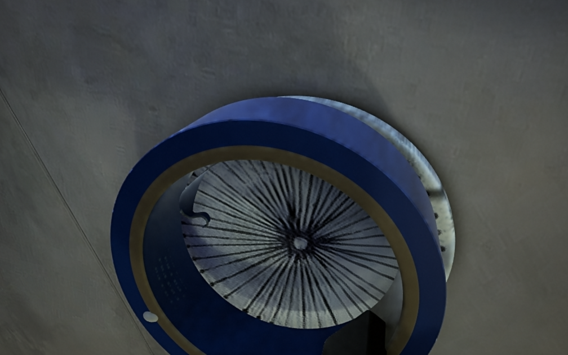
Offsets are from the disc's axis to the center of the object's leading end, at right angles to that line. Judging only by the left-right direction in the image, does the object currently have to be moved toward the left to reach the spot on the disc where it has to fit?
No
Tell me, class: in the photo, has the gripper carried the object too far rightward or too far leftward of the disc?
It has carried it too far leftward.
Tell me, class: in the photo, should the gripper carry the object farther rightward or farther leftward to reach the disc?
It should carry it farther rightward.
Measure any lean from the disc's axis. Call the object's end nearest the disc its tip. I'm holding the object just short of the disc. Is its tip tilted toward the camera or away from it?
Away from the camera.
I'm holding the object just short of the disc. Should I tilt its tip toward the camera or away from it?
Toward the camera.
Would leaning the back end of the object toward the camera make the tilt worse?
Yes
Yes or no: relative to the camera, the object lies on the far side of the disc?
No
